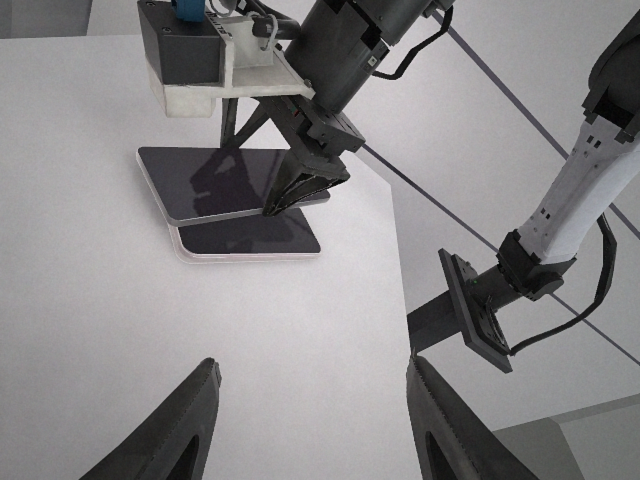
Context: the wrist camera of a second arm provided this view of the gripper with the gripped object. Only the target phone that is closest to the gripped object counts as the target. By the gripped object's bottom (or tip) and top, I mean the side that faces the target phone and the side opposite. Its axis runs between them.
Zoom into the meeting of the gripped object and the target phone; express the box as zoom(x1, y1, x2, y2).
zoom(60, 40, 390, 370)
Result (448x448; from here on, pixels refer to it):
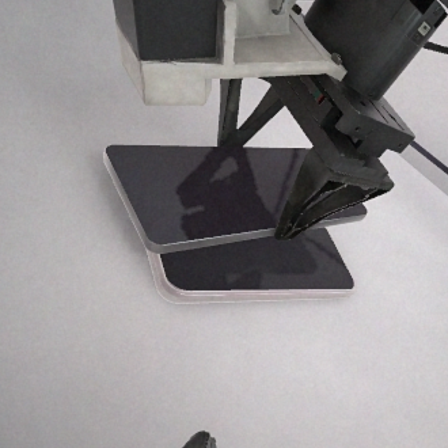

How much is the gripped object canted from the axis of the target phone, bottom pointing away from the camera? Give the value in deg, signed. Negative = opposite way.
7

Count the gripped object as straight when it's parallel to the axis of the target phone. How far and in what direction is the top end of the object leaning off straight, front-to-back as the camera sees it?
7° toward the camera

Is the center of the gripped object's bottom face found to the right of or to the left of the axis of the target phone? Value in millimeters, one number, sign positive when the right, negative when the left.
-26.7

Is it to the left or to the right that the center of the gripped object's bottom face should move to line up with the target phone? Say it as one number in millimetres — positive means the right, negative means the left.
26.7

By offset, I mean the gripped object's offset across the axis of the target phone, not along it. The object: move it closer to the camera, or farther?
Closer

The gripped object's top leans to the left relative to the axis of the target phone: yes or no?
yes

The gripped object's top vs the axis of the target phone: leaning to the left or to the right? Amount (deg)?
left, 6°

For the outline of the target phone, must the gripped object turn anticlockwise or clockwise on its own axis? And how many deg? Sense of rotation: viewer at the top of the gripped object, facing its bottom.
clockwise, 9°

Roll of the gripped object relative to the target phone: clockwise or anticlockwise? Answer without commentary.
anticlockwise
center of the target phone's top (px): [265, 247]
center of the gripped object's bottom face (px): [255, 193]
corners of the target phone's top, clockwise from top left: [140, 191], [323, 221], [359, 290], [168, 292]
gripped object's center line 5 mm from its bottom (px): [257, 188]
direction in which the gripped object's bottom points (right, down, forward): [-0.49, 0.57, 0.66]
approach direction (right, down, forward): [-0.60, 0.60, 0.53]
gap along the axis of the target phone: 17.7 mm
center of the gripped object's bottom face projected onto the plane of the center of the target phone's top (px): [243, 211]
